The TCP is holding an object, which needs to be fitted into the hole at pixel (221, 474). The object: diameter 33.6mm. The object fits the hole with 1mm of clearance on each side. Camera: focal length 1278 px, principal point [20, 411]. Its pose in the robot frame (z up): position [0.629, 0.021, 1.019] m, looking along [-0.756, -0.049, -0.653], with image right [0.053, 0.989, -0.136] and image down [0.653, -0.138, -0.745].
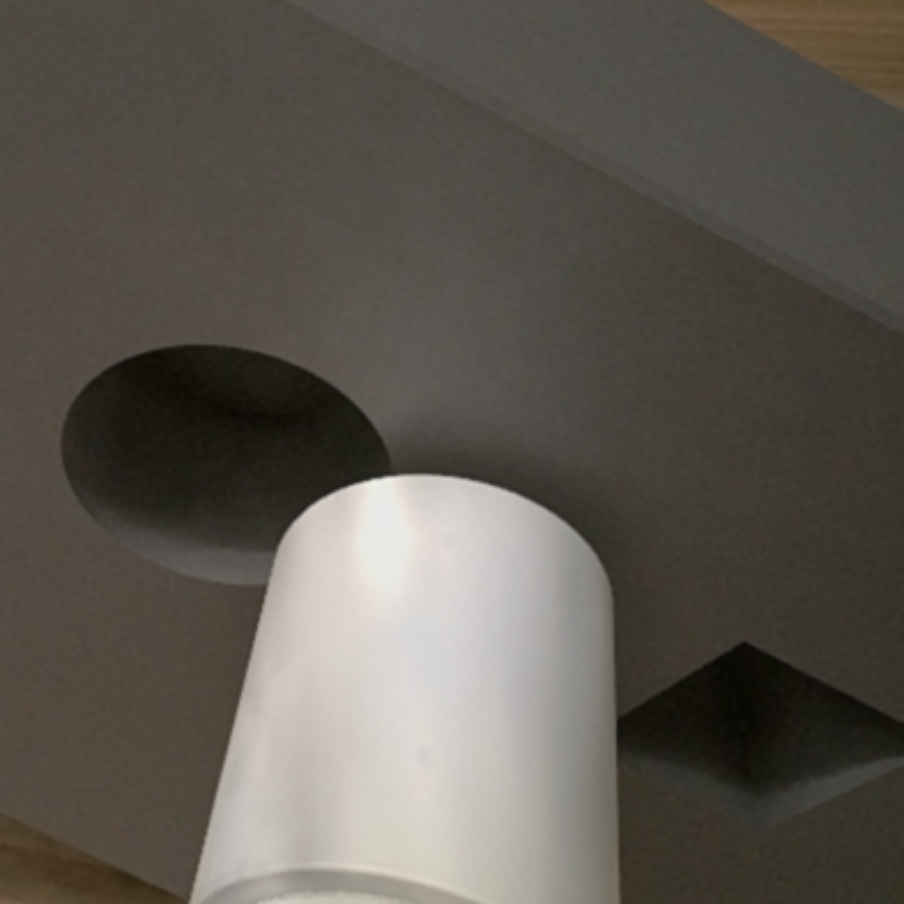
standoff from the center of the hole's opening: 5 mm

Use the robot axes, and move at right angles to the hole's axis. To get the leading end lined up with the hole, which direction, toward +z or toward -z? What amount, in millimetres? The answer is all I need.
+z, 10 mm
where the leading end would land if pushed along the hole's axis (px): [437, 560]
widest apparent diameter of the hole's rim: 337 px
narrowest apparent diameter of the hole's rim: 233 px
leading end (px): [435, 594]

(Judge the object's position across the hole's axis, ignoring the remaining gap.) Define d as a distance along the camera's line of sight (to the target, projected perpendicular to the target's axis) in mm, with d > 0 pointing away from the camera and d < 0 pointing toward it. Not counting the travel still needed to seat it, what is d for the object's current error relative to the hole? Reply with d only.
8

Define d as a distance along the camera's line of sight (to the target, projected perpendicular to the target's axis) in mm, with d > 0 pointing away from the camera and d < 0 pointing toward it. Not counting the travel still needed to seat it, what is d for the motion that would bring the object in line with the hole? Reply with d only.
-8
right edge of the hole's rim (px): [392, 499]

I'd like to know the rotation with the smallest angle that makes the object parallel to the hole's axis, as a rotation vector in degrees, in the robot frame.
[1, 3, 2]
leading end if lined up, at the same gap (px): [214, 506]
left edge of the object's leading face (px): [274, 563]
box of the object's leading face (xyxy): [274, 473, 611, 701]
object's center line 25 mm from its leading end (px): [412, 794]

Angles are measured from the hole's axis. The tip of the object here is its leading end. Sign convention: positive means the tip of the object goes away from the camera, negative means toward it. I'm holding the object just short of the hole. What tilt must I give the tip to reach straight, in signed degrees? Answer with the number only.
-3

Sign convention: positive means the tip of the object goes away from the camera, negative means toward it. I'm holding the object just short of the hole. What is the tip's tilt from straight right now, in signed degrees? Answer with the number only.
3

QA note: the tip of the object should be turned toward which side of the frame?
Left

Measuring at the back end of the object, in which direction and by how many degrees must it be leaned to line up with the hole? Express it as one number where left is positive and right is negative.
-3°

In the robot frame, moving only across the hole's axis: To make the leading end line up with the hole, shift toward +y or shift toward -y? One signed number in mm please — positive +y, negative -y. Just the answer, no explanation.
-22

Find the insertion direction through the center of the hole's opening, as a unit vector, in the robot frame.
[-0.95, 0.32, 0.00]

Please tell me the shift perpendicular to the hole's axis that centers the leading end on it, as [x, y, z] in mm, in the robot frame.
[-7.4, -21.6, 9.9]
